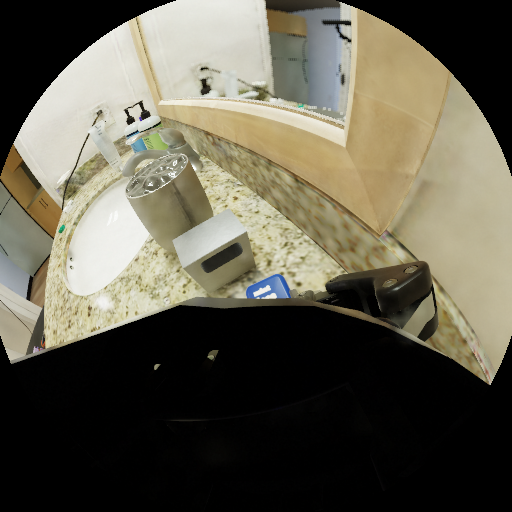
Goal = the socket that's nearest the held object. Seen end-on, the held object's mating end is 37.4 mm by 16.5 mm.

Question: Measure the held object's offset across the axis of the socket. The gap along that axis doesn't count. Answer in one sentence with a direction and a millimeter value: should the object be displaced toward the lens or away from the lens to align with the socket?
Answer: It should be displaced 10.0 mm toward the lens.

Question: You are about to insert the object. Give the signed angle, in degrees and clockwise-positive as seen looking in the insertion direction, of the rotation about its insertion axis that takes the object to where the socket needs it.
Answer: +13°

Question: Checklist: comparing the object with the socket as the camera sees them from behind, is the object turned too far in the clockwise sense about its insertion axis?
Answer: No

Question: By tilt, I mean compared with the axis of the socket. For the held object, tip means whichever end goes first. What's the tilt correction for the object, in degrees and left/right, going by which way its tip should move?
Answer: 14° left

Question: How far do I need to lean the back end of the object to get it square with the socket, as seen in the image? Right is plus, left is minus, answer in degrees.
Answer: 14°

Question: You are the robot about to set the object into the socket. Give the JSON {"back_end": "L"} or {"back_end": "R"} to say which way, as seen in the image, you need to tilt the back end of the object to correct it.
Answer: {"back_end": "R"}

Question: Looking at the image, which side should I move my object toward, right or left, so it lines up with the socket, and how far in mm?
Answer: Left, 19.9 mm

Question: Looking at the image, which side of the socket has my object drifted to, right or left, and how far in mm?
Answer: Right, 19.9 mm

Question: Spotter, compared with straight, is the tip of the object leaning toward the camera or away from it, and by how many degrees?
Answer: Away from the camera, 3°

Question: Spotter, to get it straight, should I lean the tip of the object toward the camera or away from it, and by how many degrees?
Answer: Toward the camera, 3°

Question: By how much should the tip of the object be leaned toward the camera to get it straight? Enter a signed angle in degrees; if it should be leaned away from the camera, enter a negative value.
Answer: 3°
